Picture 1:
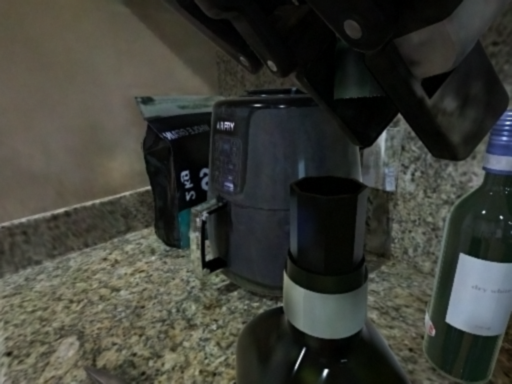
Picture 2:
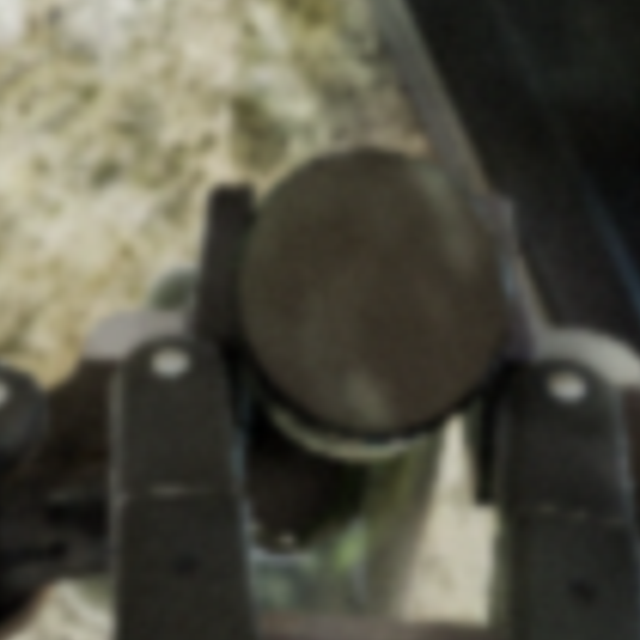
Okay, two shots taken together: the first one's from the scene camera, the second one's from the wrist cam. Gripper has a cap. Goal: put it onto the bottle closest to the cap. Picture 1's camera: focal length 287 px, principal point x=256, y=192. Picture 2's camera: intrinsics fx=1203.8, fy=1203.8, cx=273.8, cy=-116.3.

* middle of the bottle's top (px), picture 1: x=327, y=185
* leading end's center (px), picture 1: x=387, y=96
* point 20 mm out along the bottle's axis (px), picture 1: x=330, y=124
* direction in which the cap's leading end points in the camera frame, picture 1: [0.04, 0.96, 0.27]
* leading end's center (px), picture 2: x=356, y=331
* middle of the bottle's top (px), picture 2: x=289, y=457
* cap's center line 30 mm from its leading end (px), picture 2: x=369, y=293
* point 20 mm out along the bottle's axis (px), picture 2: x=297, y=453
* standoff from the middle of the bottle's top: 27.4 mm
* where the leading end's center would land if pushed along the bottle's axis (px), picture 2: x=337, y=352
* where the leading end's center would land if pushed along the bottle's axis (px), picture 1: x=378, y=184

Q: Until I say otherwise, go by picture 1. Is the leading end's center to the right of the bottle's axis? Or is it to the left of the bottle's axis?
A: right

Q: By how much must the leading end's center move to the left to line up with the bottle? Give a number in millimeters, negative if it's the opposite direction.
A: 16.0

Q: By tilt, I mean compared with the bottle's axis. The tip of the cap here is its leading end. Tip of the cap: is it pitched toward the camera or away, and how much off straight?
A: Toward, 3°

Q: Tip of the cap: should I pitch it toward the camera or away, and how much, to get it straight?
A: Away, 3°

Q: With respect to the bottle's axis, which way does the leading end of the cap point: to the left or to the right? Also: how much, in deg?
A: right, 1°

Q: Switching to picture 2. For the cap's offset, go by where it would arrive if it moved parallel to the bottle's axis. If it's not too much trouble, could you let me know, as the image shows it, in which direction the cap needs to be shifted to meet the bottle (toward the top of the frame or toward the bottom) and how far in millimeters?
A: Toward the bottom of the frame, 14.6 mm

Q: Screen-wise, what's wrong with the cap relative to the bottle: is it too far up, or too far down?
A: It's too far up on the screen.
